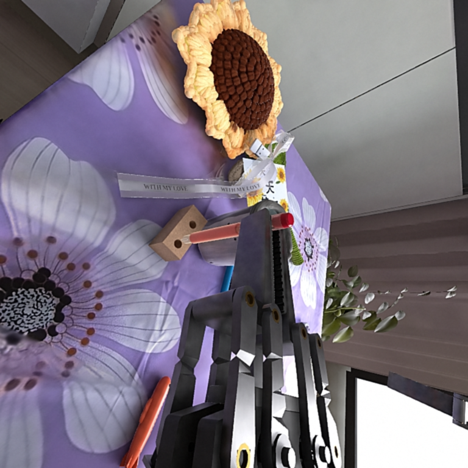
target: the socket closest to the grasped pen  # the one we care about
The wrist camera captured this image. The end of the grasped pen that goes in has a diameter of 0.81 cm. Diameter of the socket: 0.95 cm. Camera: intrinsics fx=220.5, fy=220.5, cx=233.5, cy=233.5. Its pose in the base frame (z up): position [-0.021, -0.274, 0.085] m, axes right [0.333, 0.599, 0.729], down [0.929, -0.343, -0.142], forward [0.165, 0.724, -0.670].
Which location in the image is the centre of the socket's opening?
(178, 243)
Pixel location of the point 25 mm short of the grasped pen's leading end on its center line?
(196, 237)
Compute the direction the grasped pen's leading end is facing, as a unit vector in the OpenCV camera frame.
[-0.73, 0.13, 0.67]
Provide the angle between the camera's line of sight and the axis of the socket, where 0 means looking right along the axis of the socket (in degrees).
33
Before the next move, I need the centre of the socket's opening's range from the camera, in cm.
23.8 cm
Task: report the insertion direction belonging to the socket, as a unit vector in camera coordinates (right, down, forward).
[-0.73, 0.14, 0.67]
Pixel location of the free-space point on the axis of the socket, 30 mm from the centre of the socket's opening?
(195, 240)
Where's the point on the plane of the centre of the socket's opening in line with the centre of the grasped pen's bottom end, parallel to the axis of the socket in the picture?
(176, 241)
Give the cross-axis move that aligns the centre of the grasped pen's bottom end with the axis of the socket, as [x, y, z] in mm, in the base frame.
[3.1, 1.1, 0.0]
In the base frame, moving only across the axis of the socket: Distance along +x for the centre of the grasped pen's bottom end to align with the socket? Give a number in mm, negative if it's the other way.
3.1
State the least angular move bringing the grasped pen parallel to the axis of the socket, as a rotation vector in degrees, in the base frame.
[0, -1, 0]
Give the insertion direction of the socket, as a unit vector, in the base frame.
[0.00, 0.00, -1.00]
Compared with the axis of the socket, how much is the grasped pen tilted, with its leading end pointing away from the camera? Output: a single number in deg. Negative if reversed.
0
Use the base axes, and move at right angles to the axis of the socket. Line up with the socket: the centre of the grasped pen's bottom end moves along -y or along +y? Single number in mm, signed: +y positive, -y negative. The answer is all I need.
1.1
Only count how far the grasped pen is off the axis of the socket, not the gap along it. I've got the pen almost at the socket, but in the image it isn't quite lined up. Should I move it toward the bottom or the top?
bottom
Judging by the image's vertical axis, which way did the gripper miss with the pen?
Up
